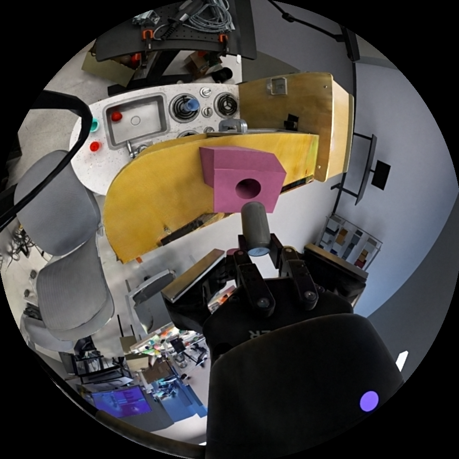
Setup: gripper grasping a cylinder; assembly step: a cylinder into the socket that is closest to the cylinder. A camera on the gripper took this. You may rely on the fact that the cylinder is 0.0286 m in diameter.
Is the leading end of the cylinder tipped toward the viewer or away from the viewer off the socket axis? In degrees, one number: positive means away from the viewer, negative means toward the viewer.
-6
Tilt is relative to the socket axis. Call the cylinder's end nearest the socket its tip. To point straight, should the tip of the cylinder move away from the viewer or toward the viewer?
away
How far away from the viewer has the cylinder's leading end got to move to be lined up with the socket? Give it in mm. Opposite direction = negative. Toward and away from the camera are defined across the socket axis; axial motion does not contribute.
-8
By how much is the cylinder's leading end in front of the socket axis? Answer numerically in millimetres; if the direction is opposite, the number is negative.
-8
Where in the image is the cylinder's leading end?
(252, 208)
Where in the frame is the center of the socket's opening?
(248, 189)
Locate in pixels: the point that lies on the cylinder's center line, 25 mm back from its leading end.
(255, 227)
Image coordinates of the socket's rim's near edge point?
(245, 178)
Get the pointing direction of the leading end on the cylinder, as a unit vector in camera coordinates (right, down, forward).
[-0.03, -0.85, 0.52]
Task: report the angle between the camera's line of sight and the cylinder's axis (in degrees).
52
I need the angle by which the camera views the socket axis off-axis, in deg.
39
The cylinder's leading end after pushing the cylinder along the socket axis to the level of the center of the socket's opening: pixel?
(249, 194)
